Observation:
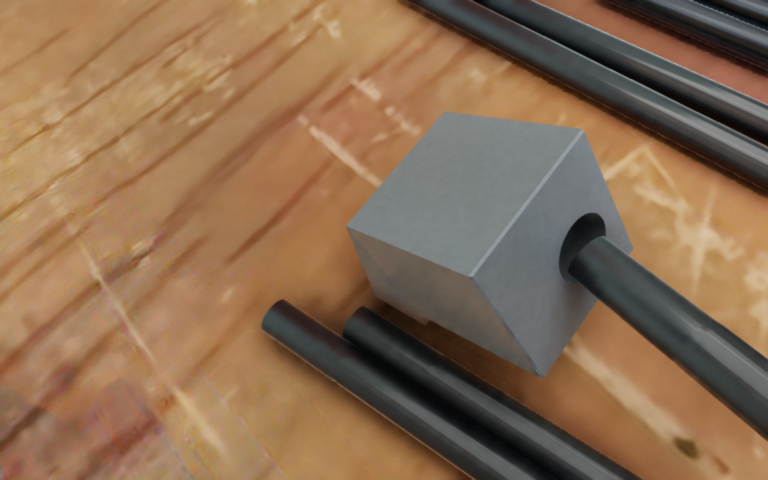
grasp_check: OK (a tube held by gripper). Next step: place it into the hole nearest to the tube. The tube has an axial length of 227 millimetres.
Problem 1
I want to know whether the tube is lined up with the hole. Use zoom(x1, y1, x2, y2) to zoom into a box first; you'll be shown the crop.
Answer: zoom(480, 120, 760, 400)
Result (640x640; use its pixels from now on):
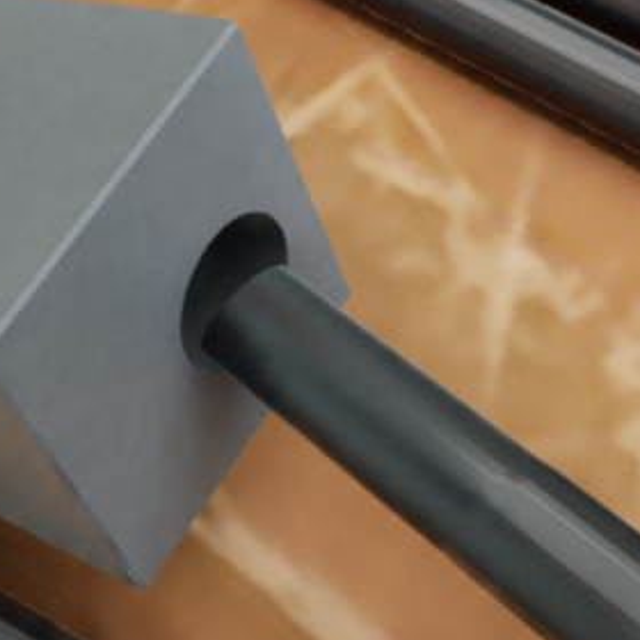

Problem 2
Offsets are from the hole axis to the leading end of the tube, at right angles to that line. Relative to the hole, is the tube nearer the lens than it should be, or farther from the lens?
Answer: Nearer

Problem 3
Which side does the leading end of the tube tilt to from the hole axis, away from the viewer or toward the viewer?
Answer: Toward

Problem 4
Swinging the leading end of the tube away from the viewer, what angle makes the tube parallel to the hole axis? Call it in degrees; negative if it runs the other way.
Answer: 10

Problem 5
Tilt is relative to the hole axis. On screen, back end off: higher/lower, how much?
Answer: Lower, 20°

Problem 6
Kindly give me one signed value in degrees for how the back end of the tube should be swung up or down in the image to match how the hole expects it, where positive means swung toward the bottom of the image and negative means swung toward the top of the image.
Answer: -20°
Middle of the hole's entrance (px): (235, 293)
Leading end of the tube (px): (244, 311)
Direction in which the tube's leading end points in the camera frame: [-0.57, -0.59, 0.57]
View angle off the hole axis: 58°
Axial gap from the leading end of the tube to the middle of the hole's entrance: 2.2 mm
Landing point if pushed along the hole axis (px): (225, 305)
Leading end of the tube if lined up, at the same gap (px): (254, 299)
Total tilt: 22°
